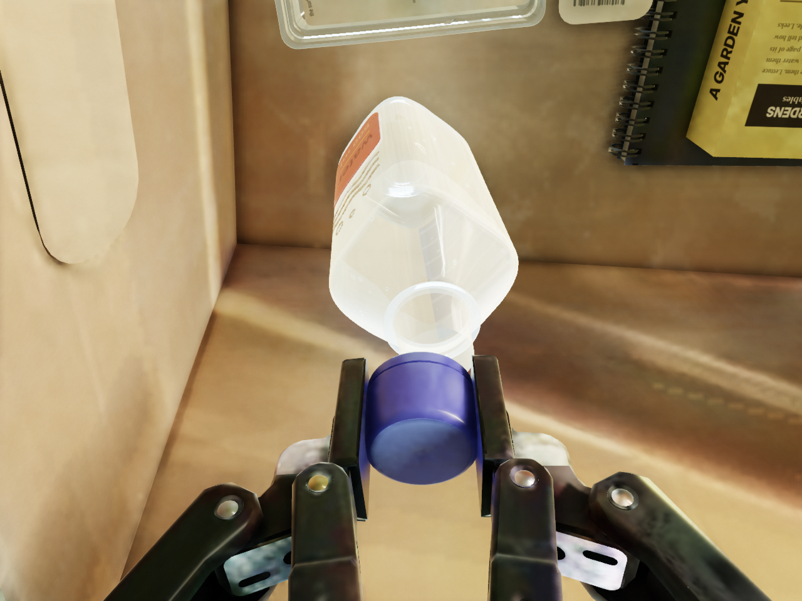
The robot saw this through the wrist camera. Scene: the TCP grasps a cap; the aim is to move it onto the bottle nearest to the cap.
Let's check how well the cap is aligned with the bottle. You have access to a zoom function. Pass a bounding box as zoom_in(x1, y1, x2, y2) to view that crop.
zoom_in(250, 250, 510, 510)
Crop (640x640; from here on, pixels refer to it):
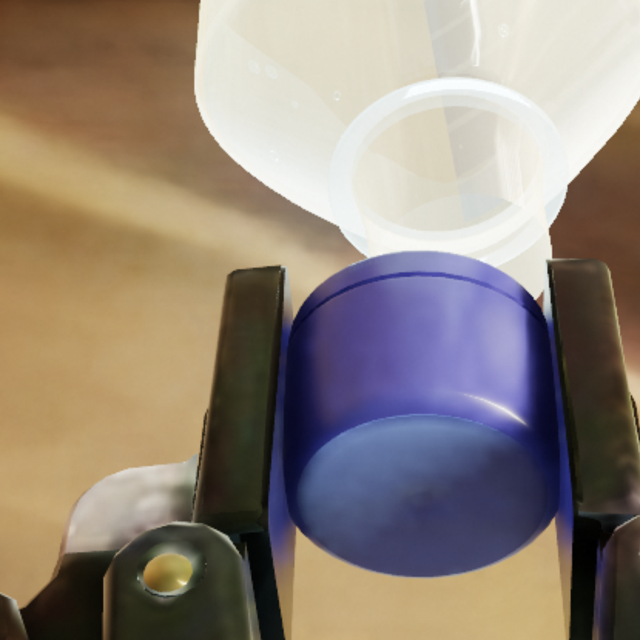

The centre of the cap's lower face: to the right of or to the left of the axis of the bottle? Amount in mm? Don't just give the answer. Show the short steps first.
Leading end at (419, 343), bottle at (463, 267)
Gap along the axis ≈ 22.6 mm
Pushed straight on, it lands at (403, 220)
Its miss has a component of 51.9 px to the left
Scale that way ≈ 7.96 px/mm
Offset = 51.9 / 7.96 = 6.5 mm
Final answer: 6.5 mm left

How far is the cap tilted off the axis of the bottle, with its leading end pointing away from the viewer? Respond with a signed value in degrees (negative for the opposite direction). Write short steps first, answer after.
If it were straight, the cap would be seen about 42° from end-on
It's seen about 45° from end-on
Its rear end leans 45 - 42 = 3° away from the viewer, so its leading end points toward the viewer
Final answer: -3

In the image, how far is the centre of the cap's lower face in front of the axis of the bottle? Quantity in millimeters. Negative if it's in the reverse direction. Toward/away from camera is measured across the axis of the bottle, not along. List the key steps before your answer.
Leading end at (419, 343), bottle at (463, 267)
Gap along the axis ≈ 22.6 mm
Pushed straight on, it lands at (403, 220)
Its miss has a component of 55.0 px toward the viewer
Scale that way ≈ 6.23 px/mm
Offset = 55.0 / 6.23 = 8.8 mm
Final answer: 8.8
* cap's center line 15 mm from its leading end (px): (421, 446)
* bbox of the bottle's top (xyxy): [374, 195, 552, 334]
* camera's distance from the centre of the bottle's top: 19.1 cm
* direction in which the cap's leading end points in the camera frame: [0.01, -0.60, 0.80]
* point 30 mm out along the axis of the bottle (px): (493, 438)
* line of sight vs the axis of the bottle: 40°
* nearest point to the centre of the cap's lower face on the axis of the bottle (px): (485, 391)
